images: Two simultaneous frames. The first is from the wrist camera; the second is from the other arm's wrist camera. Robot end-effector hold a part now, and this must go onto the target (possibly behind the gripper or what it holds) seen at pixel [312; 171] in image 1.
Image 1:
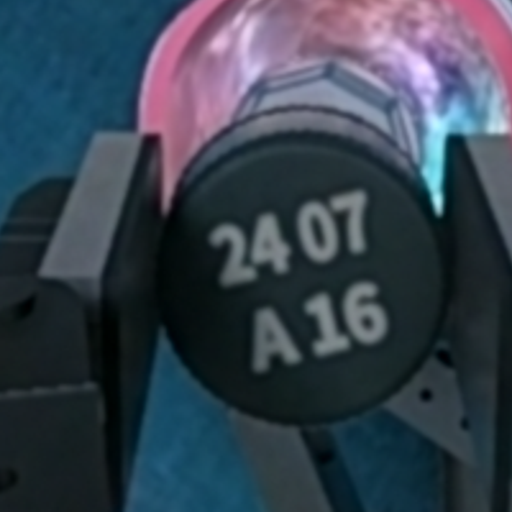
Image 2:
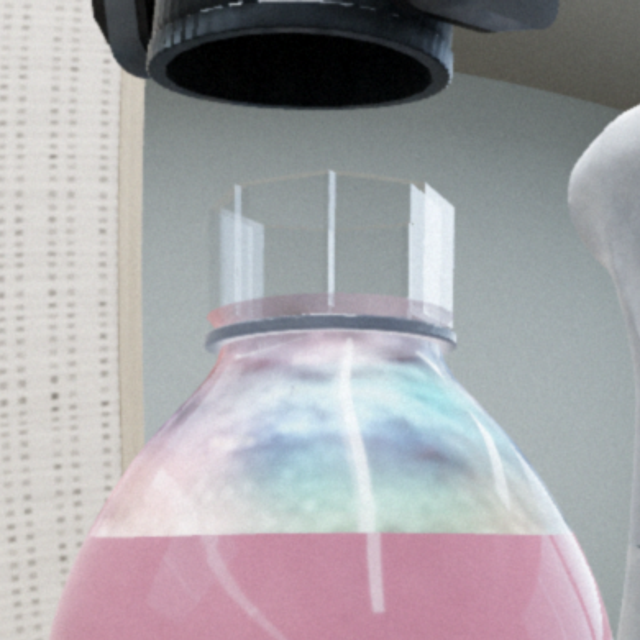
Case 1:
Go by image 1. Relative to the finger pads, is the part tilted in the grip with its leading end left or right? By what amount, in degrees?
0 deg
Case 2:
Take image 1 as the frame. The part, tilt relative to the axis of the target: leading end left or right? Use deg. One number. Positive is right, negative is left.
-6
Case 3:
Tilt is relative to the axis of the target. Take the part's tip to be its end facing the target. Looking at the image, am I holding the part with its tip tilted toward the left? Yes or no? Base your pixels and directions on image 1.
Yes
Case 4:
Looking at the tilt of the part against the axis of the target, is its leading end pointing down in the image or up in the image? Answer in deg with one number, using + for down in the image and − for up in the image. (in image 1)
-3
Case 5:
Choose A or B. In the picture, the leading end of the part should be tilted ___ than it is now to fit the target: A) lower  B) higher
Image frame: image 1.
A
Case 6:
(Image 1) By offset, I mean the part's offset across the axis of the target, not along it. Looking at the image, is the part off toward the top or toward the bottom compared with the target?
It's off toward the bottom of the image.
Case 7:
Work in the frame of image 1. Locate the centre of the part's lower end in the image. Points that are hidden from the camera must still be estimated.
[301, 239]
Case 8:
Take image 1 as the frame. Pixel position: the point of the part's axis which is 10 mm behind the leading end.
[302, 261]
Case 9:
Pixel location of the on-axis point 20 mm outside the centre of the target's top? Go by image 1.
[298, 196]
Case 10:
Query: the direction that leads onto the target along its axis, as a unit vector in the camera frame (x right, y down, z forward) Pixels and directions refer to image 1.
[0.08, 0.06, 1.00]
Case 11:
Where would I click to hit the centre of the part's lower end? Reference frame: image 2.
[298, 73]
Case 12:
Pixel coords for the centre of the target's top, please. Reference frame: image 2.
[331, 203]
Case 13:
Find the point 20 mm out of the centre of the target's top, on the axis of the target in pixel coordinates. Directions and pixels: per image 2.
[333, 55]
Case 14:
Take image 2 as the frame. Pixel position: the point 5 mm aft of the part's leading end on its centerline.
[302, 36]
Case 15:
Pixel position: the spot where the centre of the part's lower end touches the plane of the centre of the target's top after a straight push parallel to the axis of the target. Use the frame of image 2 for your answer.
[296, 193]
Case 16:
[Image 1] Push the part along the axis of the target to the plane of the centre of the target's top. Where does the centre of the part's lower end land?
[312, 216]
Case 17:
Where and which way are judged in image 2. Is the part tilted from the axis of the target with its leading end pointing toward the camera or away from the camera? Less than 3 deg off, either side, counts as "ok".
away
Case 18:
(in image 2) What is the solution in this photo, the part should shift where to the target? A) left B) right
B
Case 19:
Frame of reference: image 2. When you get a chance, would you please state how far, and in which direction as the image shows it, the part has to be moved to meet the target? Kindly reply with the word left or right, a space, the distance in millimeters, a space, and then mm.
right 4 mm
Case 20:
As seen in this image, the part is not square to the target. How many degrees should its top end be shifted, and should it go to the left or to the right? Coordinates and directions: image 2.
3 degrees, to the left
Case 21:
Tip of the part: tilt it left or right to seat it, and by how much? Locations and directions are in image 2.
Right by 3°
